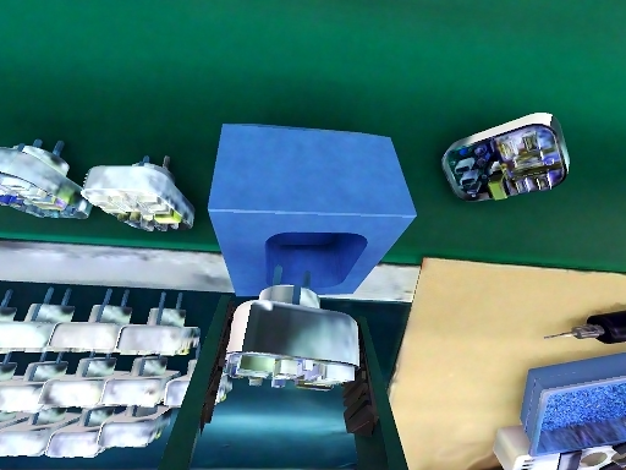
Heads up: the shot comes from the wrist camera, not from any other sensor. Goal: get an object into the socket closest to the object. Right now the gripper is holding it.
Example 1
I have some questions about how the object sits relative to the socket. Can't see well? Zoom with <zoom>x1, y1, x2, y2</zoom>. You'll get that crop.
<zoom>210, 190, 460, 440</zoom>
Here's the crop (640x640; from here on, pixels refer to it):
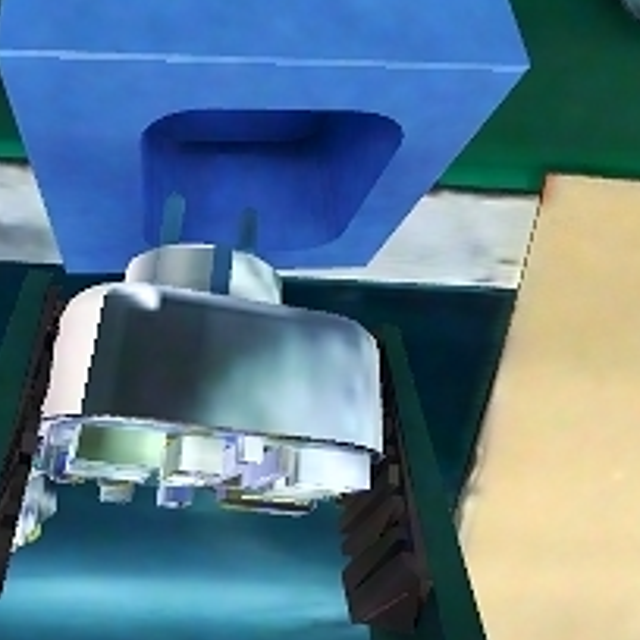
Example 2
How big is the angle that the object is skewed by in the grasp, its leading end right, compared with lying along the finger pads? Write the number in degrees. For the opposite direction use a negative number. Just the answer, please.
1
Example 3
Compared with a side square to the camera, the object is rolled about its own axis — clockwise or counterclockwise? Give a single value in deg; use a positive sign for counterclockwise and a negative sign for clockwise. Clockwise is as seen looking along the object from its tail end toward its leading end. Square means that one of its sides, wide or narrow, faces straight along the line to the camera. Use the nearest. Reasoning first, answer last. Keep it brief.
Across its leading end, its midline runs from (169, 193) to (256, 210)
Square to the camera, that would run from (168, 197) to (258, 206)
So it's rolled about 10° clockwise
Final answer: -10
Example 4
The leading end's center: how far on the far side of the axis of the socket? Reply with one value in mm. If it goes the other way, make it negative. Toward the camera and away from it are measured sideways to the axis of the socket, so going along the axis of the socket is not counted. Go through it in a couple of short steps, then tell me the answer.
Leading end at (213, 201), socket at (257, 195)
Gap along the axis ≈ 1.7 mm
Pushed straight in, it lands at (213, 195)
Its miss has a component of 2.2 px closer to the camera
Scale that way ≈ 1.66 px/mm
Offset = 2.2 / 1.66 = 1.3 mm
Final answer: -1.3
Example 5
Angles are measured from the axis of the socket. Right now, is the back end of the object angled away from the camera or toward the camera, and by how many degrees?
Toward the camera, 4 degrees
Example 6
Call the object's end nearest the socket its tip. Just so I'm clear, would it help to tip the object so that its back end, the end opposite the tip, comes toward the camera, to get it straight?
No
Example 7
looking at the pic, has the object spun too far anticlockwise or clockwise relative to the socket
clockwise
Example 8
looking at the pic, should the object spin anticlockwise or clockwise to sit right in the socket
anticlockwise
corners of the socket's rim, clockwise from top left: (138, 107), (421, 112), (332, 250), (143, 253)
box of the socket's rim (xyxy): [138, 107, 421, 253]
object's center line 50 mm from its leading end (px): (189, 416)
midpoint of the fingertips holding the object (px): (209, 337)
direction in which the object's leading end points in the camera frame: [0.06, -0.81, 0.58]
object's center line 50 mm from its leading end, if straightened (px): (220, 419)
